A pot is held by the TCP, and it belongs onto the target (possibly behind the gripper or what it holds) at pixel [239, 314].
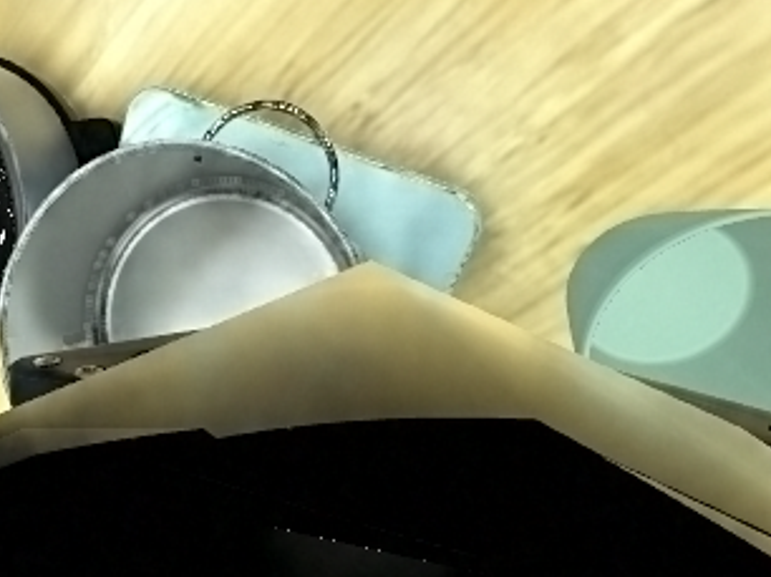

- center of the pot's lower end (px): (222, 324)
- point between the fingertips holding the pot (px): (369, 344)
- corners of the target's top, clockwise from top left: (132, 77), (494, 204), (334, 528), (63, 391)
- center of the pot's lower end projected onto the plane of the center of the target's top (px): (239, 311)
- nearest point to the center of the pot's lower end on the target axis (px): (222, 328)
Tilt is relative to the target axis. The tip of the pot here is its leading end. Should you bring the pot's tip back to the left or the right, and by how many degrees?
The right, 5°
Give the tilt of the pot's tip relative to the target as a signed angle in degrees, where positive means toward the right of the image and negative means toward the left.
-5°
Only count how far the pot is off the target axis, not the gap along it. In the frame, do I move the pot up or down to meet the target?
down
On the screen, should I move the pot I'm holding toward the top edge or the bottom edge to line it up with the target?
bottom
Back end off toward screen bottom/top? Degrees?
Toward screen top, 9°
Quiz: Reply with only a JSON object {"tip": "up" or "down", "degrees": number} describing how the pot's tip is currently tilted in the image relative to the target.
{"tip": "down", "degrees": 9}
